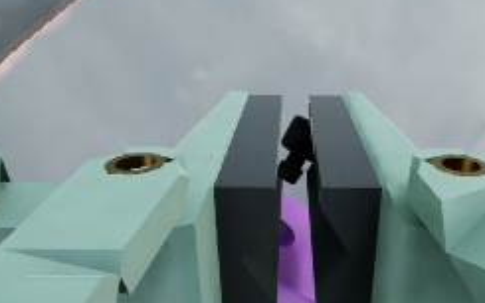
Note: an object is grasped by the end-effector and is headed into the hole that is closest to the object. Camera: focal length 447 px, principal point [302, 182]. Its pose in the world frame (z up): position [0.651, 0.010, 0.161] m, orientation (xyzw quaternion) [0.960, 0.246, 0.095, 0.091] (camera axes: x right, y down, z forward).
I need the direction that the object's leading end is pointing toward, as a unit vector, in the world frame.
[0.00, -1.00, 0.05]

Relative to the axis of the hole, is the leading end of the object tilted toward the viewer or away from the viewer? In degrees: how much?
toward, 23°

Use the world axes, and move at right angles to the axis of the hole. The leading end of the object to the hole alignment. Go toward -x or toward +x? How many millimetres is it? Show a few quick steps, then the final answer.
Move to the right ≈ 4.8 mm, along [0.97, -0.09, 0.23]
Move away from the viewer ≈ 0.1 mm, along [0.24, 0.34, -0.91]
x: 4.8 × 0.97 + 0.1 × 0.24 = 4.7 mm
Final answer: +x, 4.7 mm

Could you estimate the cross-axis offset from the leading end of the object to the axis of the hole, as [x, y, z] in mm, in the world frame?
[4.7, -0.4, 1.0]

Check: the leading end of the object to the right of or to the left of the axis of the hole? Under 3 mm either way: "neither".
left

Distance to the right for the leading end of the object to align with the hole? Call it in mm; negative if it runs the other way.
4.8
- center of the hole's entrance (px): [275, 229]
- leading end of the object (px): [284, 180]
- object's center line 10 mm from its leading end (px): [306, 141]
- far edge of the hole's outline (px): [282, 219]
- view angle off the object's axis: 85°
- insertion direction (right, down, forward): [-0.51, 0.73, 0.46]
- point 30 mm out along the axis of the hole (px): [344, 131]
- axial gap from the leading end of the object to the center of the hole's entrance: 12.6 mm
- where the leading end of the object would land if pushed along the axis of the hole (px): [259, 218]
